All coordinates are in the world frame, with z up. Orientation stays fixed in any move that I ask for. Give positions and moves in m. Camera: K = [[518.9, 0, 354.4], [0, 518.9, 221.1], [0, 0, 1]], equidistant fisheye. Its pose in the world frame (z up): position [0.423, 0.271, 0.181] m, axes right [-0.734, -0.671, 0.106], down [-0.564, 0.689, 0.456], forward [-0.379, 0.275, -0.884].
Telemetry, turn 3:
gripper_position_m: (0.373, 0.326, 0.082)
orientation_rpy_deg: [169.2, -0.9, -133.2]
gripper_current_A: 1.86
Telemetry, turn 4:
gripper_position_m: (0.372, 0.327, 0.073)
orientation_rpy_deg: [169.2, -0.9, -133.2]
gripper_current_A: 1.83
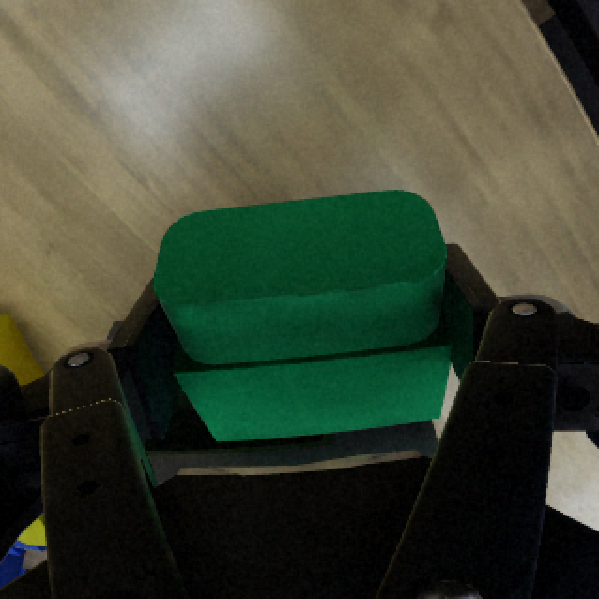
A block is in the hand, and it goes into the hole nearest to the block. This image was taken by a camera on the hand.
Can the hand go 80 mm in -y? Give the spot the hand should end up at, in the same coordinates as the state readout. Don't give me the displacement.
(0.372, 0.247, 0.073)
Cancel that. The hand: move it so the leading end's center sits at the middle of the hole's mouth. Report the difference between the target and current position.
(0.017, 0.031, -0.002)
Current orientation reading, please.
[169.2, -0.9, -133.2]
